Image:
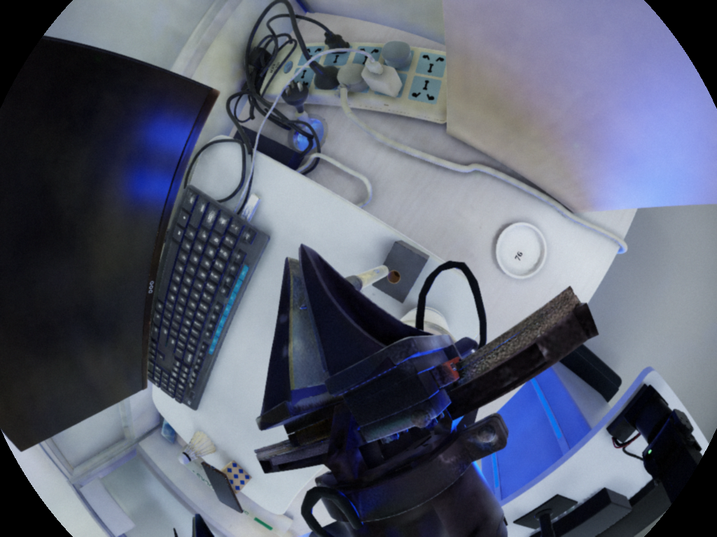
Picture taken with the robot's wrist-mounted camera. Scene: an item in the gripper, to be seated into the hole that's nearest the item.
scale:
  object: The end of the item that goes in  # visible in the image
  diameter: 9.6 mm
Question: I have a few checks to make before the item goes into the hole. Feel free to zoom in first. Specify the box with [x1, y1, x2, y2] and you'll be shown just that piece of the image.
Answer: [340, 220, 440, 320]
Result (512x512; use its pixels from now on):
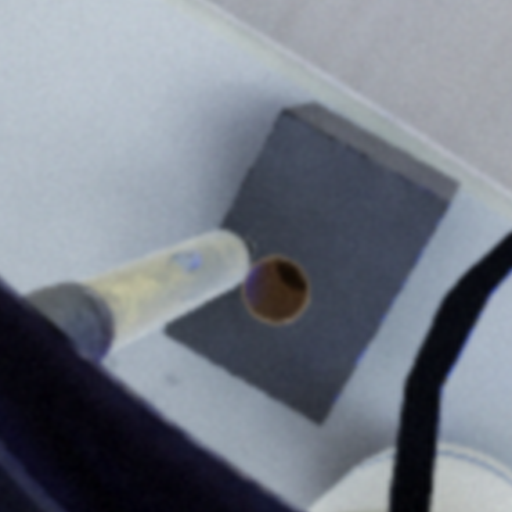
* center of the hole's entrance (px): [275, 290]
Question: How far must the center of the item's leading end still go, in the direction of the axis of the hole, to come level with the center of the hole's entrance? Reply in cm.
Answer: Unclear from nearly end-on: probably 0.00 to 1.50 cm. A side view would help.
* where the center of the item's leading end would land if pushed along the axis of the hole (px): [247, 245]
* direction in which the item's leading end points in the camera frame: [0.34, -0.11, 0.93]
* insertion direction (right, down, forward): [0.30, -0.14, 0.94]
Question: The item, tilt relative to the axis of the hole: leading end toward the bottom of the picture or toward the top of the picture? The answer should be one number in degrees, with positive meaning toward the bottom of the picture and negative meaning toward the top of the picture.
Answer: +1.6
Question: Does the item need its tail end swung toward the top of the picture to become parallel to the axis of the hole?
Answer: no
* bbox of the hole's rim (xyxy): [244, 259, 307, 321]
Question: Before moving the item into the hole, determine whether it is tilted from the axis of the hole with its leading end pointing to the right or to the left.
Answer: right
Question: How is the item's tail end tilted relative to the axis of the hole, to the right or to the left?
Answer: left
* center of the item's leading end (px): [238, 252]
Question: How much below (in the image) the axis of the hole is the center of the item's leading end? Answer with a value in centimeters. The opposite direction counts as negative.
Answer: -0.77
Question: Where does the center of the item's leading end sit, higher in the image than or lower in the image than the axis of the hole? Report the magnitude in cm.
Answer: 0.77 cm higher
